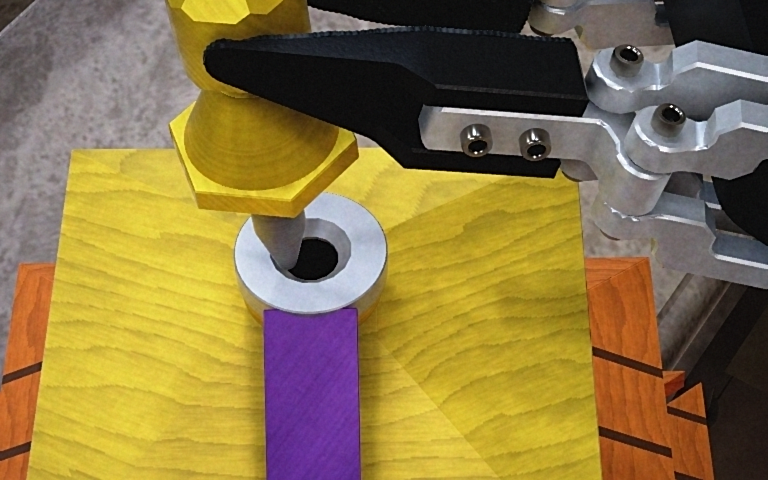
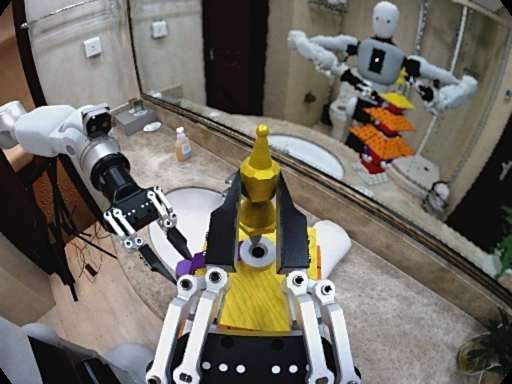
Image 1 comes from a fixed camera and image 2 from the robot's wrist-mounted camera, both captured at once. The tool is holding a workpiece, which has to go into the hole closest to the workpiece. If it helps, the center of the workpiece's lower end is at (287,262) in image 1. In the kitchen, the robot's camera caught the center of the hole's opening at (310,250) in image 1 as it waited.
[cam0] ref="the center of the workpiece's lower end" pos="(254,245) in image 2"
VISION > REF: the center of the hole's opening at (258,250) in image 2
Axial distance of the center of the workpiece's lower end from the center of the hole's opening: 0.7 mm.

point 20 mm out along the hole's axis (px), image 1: (306,184)
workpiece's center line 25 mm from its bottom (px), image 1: (270,178)
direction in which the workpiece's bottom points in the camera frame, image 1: [0.08, 0.62, 0.78]
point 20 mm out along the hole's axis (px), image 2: (259,237)
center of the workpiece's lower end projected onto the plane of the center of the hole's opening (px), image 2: (254,245)
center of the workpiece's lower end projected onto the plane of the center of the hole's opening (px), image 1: (287,264)

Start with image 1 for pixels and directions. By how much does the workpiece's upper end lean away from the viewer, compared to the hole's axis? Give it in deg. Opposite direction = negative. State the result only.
+1.1

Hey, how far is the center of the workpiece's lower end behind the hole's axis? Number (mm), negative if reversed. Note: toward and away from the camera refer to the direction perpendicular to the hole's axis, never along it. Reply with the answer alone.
-3.0

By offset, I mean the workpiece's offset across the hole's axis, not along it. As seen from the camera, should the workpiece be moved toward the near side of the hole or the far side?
far

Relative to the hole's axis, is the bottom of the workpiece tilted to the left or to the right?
right

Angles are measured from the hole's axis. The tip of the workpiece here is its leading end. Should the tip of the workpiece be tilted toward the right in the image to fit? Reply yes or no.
no

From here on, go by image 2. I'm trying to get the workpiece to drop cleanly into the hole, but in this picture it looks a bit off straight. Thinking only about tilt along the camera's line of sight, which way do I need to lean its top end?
Toward the camera

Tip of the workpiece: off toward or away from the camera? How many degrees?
Toward, 3.9°
